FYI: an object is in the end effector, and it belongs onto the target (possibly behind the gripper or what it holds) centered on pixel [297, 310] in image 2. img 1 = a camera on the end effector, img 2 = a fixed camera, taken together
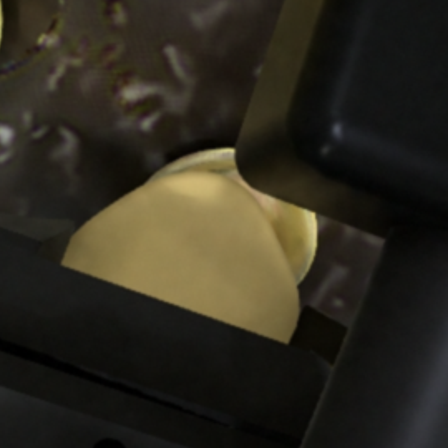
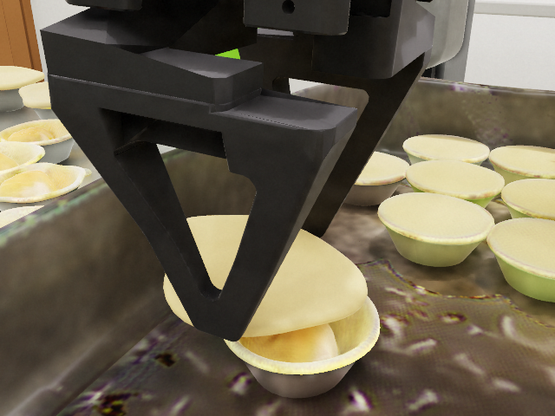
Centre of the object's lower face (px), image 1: [182, 285]
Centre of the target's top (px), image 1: [221, 241]
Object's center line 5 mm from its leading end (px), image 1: [182, 294]
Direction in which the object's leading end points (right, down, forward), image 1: [0.01, -0.29, 0.96]
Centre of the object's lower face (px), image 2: [263, 279]
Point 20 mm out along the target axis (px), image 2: [298, 257]
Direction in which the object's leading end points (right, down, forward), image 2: [-0.05, 0.90, 0.43]
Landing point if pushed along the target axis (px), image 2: [264, 291]
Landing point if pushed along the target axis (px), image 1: [182, 277]

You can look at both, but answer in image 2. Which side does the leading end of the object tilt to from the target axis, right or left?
Left

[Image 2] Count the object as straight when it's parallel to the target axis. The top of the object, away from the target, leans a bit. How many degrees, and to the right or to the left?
3.1° to the right

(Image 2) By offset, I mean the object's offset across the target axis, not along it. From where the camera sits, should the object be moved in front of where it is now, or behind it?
in front

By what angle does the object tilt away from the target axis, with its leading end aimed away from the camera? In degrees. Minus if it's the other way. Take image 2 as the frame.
0.7

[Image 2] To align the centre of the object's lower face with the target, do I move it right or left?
Right

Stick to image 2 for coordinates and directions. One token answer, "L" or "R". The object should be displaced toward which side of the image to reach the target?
R
